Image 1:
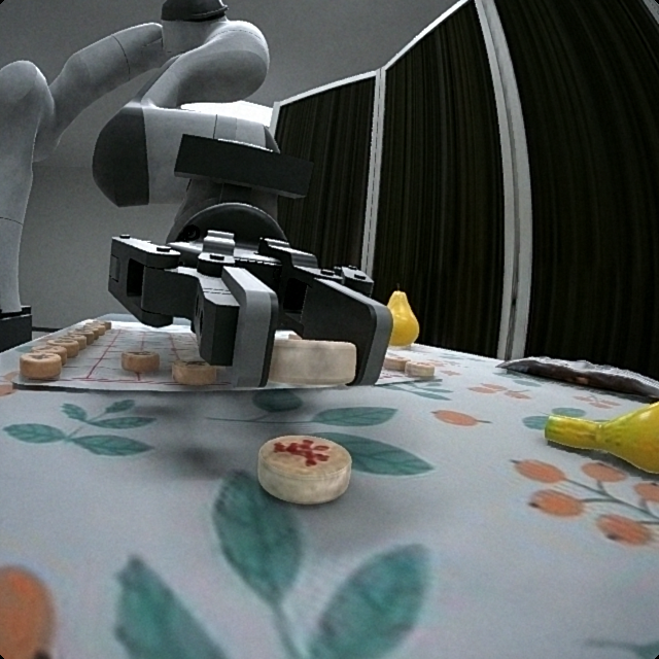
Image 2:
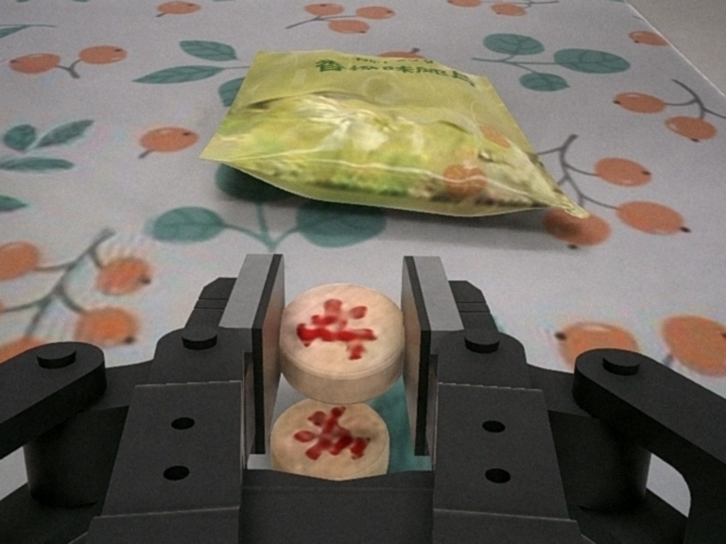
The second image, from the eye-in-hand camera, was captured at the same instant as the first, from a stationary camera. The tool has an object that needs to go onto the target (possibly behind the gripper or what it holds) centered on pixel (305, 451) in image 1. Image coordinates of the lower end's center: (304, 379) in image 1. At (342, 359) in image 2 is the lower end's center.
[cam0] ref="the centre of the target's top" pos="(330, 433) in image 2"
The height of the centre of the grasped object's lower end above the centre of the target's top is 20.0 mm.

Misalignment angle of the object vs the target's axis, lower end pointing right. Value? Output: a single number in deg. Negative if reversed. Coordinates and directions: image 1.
3
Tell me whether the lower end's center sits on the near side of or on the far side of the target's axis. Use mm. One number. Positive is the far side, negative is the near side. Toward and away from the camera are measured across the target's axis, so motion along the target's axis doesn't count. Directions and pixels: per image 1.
-1
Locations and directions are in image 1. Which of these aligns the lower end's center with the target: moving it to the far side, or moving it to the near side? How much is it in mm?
1 mm to the far side
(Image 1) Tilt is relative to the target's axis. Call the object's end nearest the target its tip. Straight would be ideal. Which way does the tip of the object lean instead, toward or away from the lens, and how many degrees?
Toward the lens, 7°
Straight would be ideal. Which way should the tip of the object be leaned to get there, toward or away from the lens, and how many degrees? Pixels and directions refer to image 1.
Away from the lens, 7°
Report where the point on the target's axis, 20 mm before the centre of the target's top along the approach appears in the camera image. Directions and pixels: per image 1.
(312, 379)
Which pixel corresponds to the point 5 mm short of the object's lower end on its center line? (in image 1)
(305, 359)
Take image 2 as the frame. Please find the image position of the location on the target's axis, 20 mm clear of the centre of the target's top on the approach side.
(330, 358)
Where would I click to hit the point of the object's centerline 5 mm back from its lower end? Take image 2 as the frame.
(342, 341)
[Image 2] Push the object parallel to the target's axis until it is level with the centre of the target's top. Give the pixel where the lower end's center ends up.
(341, 432)
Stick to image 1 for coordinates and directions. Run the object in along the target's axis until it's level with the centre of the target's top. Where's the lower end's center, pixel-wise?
(297, 452)
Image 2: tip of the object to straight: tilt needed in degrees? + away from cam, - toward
-7°
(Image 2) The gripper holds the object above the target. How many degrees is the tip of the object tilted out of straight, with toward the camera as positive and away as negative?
-7°
